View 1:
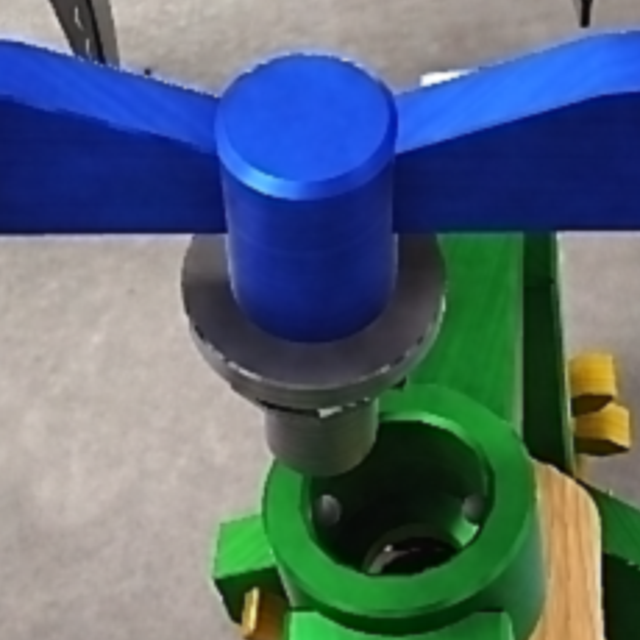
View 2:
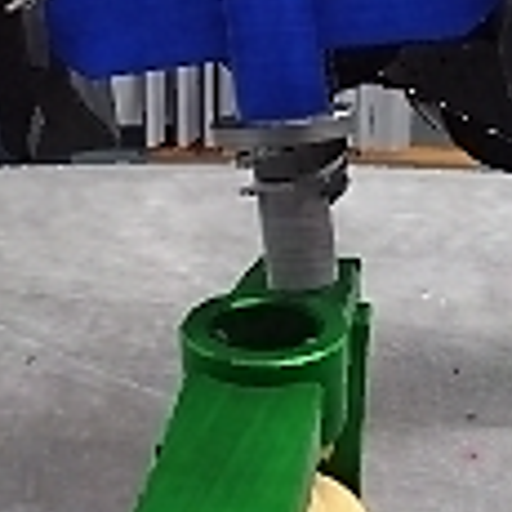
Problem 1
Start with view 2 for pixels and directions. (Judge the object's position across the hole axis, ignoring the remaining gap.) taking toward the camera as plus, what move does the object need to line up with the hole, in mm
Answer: -3.1 mm
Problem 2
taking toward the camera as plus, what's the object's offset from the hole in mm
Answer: +3.1 mm
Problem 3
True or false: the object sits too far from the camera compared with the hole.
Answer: False
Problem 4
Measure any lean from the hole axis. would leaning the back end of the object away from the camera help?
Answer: no
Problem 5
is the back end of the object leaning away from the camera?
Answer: yes
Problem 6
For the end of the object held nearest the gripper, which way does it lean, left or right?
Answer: left
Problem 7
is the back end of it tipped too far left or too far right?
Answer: left
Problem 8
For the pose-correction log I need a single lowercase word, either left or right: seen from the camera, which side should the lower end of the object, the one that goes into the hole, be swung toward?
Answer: left
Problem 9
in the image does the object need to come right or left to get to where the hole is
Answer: left
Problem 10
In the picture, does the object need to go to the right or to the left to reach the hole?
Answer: It needs to go to the left.
